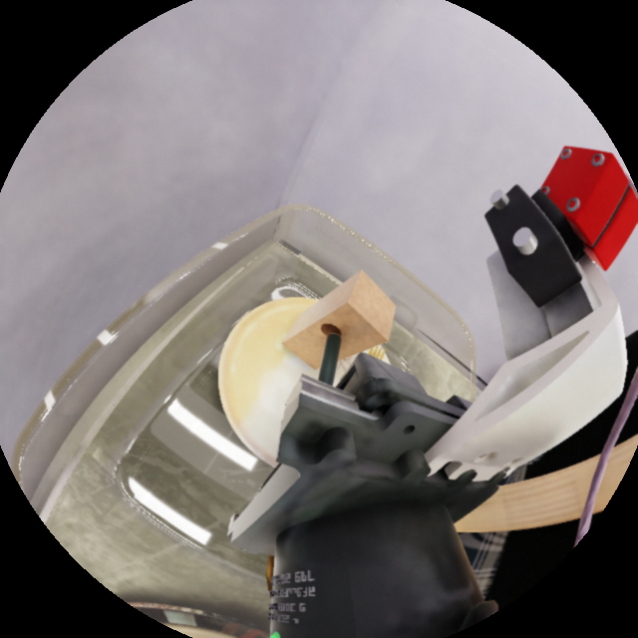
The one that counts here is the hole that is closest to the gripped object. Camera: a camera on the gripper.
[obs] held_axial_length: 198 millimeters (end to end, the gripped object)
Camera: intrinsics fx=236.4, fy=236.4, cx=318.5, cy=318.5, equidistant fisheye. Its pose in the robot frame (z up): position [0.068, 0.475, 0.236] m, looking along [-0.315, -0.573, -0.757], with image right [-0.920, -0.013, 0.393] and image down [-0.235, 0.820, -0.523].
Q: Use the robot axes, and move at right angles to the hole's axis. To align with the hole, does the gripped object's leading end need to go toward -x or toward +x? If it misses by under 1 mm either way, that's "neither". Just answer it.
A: +x

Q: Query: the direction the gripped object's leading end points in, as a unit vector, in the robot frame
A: [-0.23, -0.97, -0.10]

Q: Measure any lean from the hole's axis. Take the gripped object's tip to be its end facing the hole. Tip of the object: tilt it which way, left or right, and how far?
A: 9° to the right

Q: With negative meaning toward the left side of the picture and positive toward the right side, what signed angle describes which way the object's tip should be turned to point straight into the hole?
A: +9°

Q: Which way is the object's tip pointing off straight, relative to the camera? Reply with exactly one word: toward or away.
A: away

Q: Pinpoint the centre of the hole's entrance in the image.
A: [331, 331]

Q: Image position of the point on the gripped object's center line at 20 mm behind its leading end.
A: [331, 354]

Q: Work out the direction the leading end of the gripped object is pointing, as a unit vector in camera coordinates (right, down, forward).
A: [0.19, -0.69, 0.70]

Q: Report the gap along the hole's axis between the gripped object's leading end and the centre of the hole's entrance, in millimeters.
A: 2.3

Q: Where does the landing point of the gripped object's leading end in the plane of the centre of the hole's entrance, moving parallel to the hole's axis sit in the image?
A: [335, 334]

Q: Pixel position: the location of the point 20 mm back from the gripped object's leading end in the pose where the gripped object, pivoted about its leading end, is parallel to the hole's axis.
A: [326, 354]
